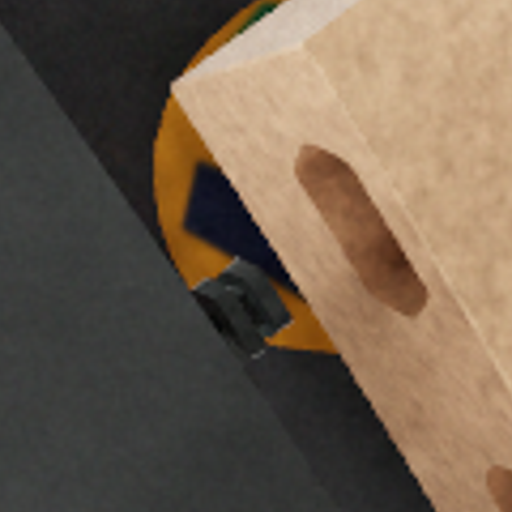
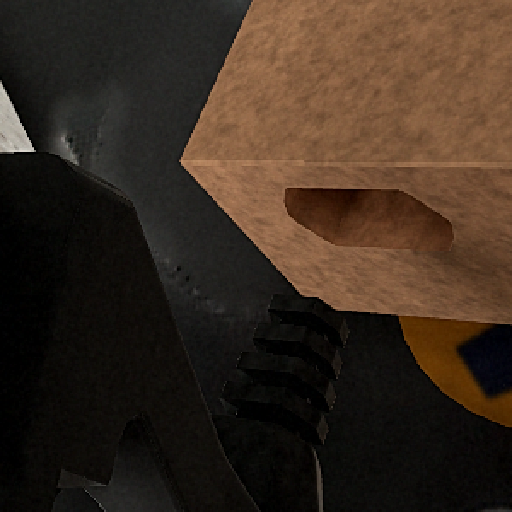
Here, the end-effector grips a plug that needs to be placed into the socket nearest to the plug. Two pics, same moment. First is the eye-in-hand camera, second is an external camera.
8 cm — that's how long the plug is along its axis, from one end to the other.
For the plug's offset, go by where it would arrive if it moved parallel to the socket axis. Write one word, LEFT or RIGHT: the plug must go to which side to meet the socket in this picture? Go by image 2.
RIGHT
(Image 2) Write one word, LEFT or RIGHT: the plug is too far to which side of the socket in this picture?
LEFT
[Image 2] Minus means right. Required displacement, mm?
-3 mm
